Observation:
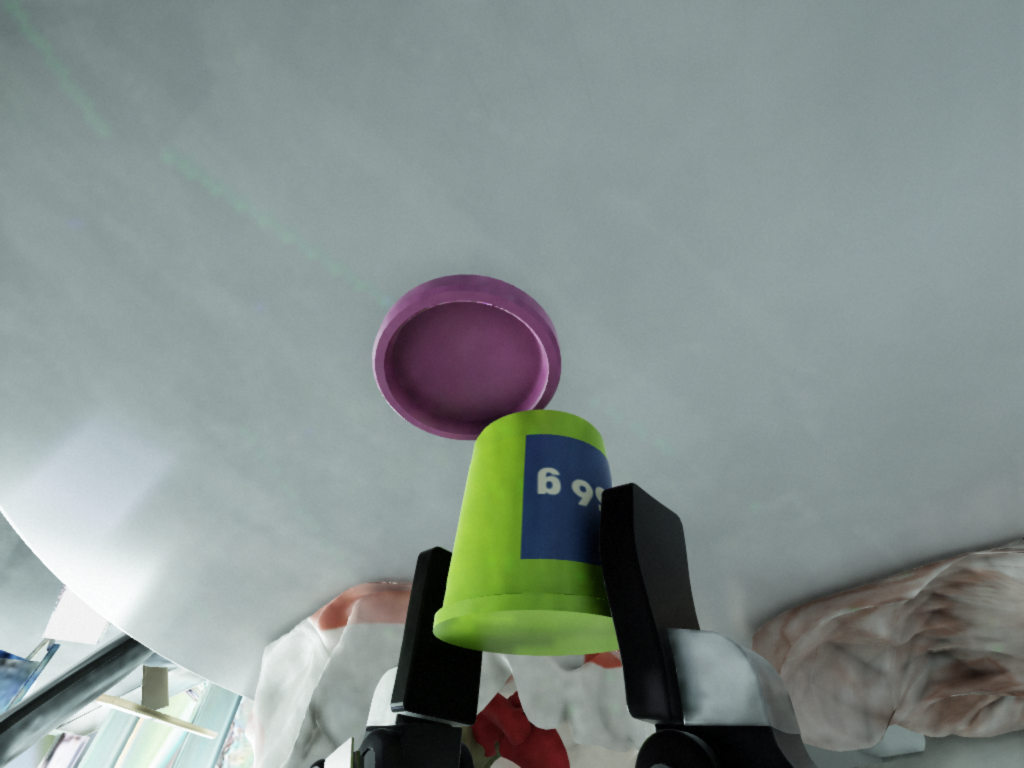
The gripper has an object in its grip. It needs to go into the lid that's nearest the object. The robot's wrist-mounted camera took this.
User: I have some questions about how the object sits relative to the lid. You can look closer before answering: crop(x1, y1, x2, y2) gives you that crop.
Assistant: crop(270, 130, 830, 690)
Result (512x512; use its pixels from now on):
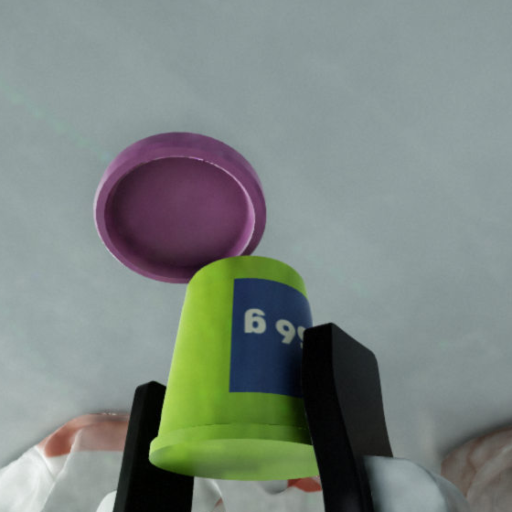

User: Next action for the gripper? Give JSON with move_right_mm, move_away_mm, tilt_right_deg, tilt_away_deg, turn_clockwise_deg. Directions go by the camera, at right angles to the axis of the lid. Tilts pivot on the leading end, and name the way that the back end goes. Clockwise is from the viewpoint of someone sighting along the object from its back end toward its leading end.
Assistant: {"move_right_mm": -20.2, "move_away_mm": -20.9, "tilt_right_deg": 1, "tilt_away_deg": -10, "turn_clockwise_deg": 0}

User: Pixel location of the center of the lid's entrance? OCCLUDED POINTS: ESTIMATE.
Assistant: (179, 224)

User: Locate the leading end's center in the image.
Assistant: (245, 290)

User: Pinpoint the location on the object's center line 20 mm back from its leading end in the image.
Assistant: (245, 353)

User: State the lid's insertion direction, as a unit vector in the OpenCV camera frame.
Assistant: [0.02, -0.65, 0.76]

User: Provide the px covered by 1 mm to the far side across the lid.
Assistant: 2.8

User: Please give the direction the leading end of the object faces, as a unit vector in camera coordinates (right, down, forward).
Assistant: [0.03, -0.77, 0.64]

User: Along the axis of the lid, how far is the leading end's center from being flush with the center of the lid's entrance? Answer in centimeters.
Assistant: 0.49 cm

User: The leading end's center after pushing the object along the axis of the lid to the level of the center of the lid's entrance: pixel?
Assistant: (244, 278)

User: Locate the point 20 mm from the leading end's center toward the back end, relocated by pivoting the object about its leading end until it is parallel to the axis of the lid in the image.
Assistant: (247, 347)
